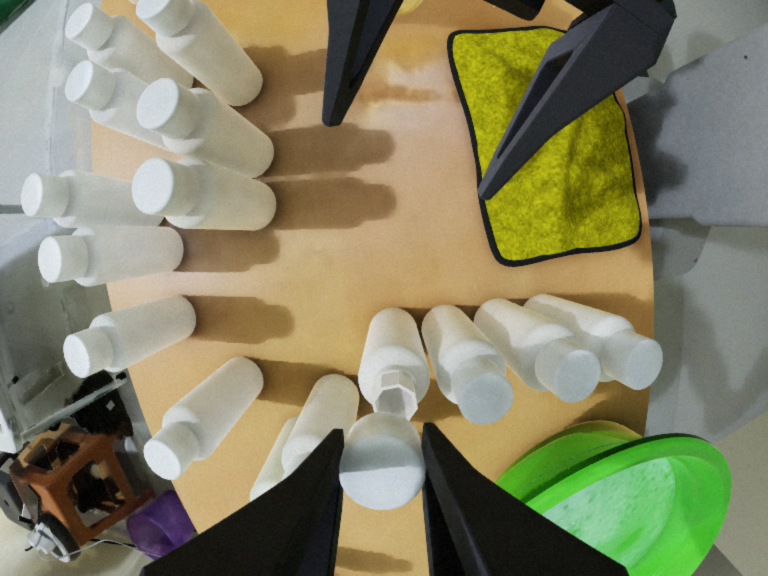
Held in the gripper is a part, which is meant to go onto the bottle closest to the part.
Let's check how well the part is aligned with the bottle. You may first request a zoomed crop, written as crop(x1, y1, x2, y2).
crop(230, 330, 450, 550)
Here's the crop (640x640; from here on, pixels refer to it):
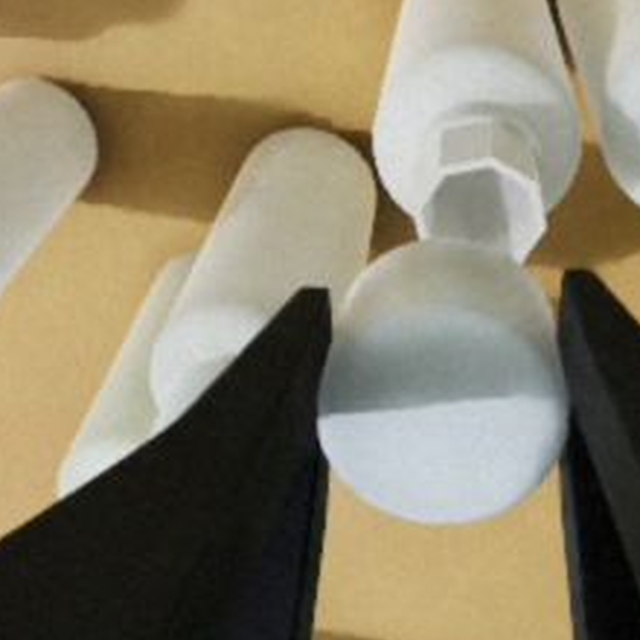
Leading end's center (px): (445, 337)
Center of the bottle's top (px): (479, 218)
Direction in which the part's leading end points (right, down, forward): [0.01, 0.04, 1.00]
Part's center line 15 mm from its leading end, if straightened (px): (443, 412)
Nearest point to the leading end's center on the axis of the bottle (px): (482, 349)
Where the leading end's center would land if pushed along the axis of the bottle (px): (450, 207)

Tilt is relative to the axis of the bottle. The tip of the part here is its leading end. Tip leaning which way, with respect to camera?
Away from the camera.

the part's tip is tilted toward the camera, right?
no

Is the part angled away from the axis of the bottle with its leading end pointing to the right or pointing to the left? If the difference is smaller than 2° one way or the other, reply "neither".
neither

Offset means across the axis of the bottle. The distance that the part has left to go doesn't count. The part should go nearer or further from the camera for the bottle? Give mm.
Further, 1.7 mm.

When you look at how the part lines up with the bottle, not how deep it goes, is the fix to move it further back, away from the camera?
Yes
